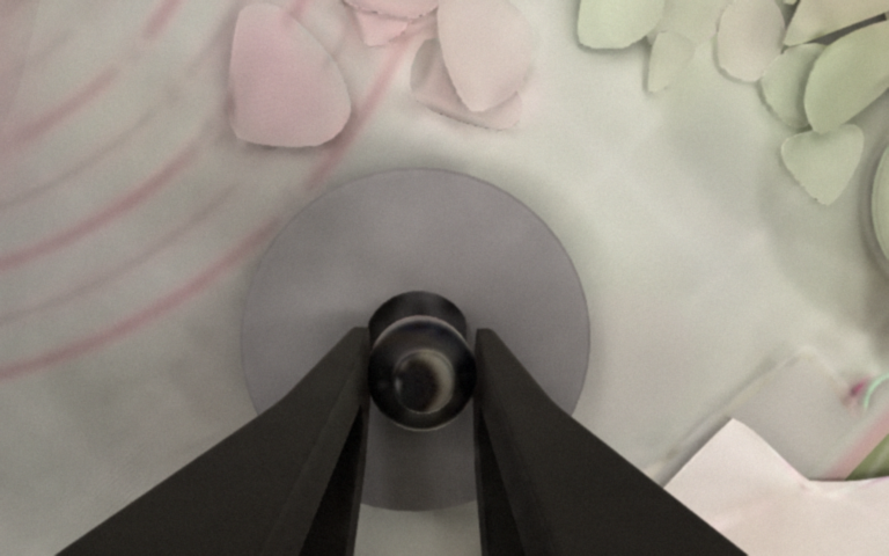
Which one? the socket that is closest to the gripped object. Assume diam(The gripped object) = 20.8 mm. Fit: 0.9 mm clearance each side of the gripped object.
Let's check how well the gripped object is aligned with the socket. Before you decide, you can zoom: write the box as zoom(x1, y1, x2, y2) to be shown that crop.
zoom(280, 200, 570, 490)
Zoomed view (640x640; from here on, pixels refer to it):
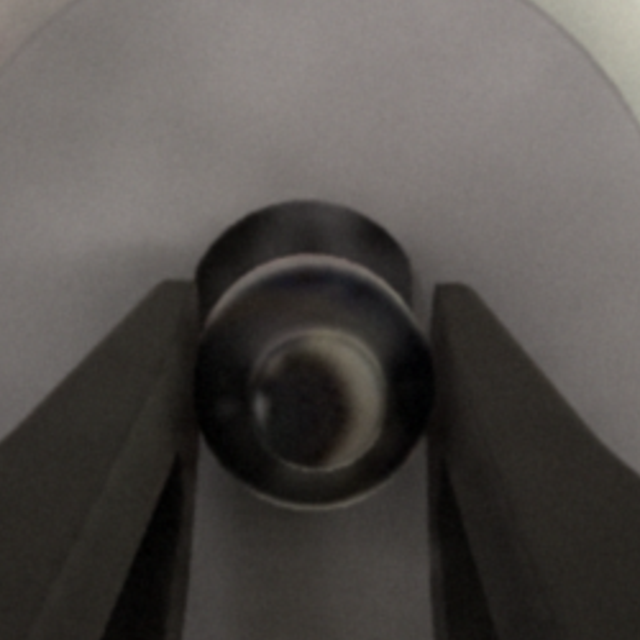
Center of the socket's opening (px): [305, 319]
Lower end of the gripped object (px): [310, 368]
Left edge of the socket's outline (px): [183, 321]
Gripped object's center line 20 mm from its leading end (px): [315, 388]
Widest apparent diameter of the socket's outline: 241 px
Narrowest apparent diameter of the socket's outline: 234 px
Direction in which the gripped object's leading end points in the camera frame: [-0.06, 0.07, 1.00]

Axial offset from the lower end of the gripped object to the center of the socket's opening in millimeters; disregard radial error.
Can't tell exactly when looking along the axis: roughly 0 to 7 mm. A look from the side would help.
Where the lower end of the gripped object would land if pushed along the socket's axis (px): [309, 357]

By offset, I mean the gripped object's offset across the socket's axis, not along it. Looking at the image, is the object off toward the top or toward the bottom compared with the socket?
It's off toward the bottom of the image.

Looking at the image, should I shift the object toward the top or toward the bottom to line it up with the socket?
Shift it toward the top of the image.

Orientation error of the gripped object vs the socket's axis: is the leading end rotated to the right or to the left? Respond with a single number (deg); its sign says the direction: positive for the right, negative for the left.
0.0

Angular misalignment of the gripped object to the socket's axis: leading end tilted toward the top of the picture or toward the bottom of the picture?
Down

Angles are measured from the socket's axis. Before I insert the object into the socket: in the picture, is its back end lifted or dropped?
Lifted

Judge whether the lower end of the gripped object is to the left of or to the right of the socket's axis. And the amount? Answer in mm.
0.4 mm right
